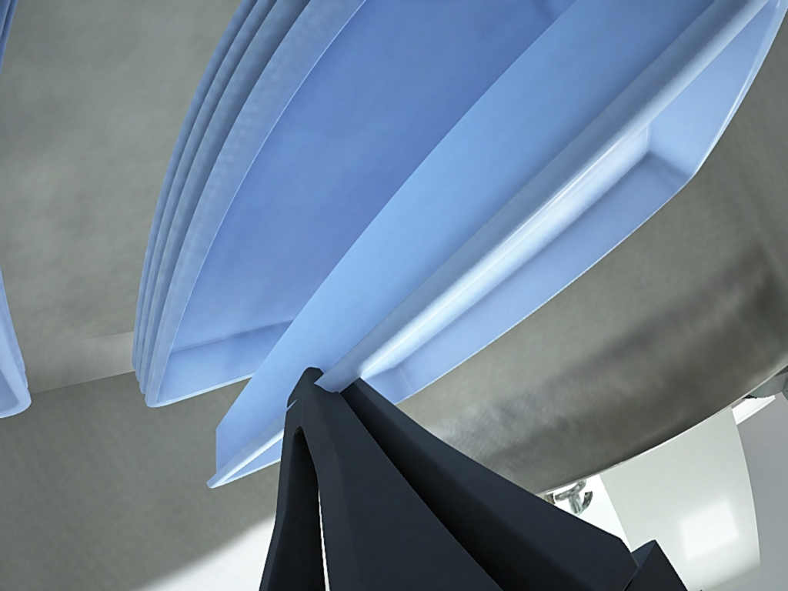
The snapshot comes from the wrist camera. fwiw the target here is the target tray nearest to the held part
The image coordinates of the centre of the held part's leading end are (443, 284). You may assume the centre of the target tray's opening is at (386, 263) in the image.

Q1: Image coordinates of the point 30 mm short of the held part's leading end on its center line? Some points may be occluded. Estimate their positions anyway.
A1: (478, 336)
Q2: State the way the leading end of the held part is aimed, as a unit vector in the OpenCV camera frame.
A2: [-0.50, -0.81, 0.30]
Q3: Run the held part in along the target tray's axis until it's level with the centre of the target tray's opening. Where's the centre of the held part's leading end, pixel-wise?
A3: (421, 247)
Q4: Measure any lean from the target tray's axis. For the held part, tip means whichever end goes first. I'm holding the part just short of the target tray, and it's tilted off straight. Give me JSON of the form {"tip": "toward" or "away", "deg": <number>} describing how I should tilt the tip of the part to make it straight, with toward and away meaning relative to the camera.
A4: {"tip": "toward", "deg": 5}
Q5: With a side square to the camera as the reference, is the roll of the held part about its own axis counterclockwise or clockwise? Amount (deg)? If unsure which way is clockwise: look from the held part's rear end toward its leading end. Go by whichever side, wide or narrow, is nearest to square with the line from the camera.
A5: counterclockwise, 28 degrees
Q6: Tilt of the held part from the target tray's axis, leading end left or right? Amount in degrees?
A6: left, 3 degrees
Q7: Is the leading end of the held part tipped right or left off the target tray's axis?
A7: left
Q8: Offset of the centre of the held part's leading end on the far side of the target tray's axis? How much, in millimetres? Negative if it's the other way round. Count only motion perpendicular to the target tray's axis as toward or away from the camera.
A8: 6.8
